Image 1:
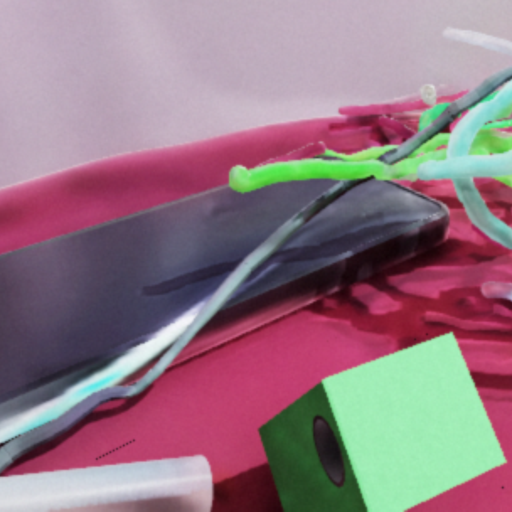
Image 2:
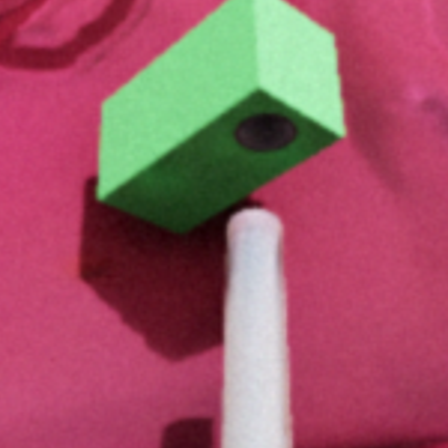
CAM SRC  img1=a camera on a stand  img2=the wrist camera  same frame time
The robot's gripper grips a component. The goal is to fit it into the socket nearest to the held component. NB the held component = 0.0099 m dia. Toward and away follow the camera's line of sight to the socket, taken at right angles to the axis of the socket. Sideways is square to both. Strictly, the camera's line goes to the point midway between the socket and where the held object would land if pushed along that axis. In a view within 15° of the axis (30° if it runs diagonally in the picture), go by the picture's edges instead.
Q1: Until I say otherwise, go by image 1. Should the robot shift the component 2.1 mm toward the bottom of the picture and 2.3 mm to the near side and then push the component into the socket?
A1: No. Tilt the component's back end 13° toward the bottom of the picture and 11° to the far side, pivoting on its leading end. Then make that move, and push it straight in.
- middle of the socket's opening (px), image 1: (328, 450)
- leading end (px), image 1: (201, 488)
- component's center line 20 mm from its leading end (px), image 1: (71, 505)
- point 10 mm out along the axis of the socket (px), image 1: (273, 473)
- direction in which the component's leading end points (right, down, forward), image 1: [0.84, 0.10, 0.53]
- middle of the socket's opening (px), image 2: (265, 133)
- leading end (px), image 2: (254, 229)
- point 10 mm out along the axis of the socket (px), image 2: (268, 176)
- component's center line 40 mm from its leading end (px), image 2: (256, 411)
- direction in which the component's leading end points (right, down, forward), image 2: [0.00, -0.72, 0.70]
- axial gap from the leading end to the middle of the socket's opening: 21.3 mm
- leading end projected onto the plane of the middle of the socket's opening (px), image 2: (249, 134)
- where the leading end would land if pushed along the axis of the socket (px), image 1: (320, 440)
